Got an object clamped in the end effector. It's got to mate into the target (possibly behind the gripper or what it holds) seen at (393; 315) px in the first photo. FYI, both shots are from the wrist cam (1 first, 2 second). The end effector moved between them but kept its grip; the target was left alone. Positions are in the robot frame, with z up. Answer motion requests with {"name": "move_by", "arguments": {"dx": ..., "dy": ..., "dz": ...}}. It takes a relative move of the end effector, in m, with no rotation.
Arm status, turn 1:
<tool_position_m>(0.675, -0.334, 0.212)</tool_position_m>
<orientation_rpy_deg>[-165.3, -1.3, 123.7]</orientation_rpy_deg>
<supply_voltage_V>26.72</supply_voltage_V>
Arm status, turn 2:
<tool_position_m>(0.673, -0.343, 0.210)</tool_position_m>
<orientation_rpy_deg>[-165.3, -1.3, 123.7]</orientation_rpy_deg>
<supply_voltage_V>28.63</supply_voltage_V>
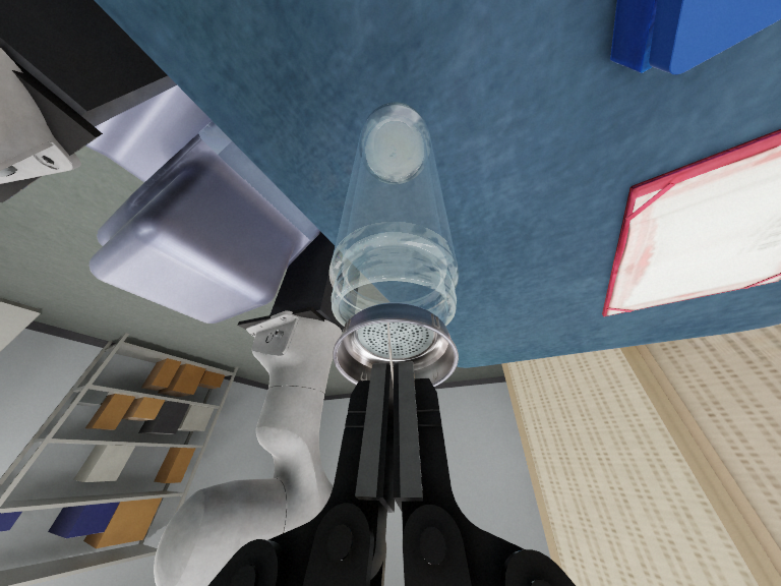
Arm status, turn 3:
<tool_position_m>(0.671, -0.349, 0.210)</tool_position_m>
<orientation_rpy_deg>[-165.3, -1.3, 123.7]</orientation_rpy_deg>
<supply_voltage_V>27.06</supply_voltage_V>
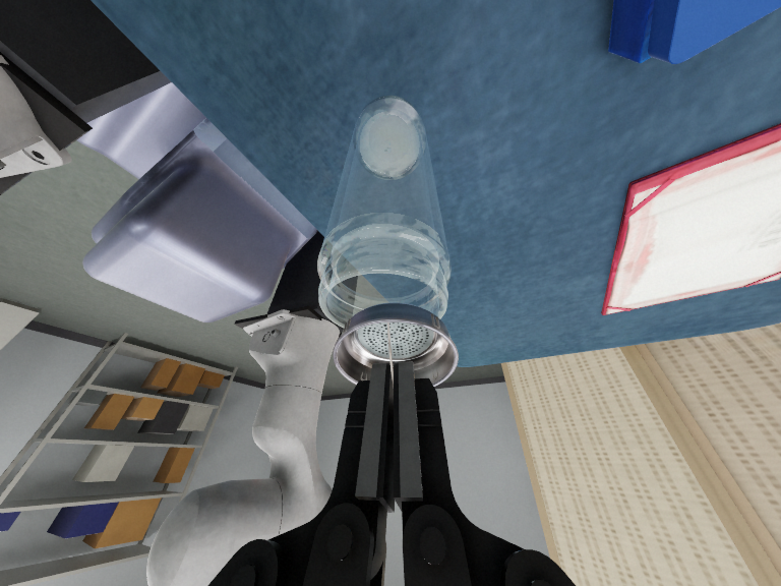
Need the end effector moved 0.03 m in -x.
{"name": "move_by", "arguments": {"dx": -0.030, "dy": 0.000, "dz": 0.000}}

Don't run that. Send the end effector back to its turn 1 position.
{"name": "move_by", "arguments": {"dx": 0.004, "dy": 0.015, "dz": 0.002}}
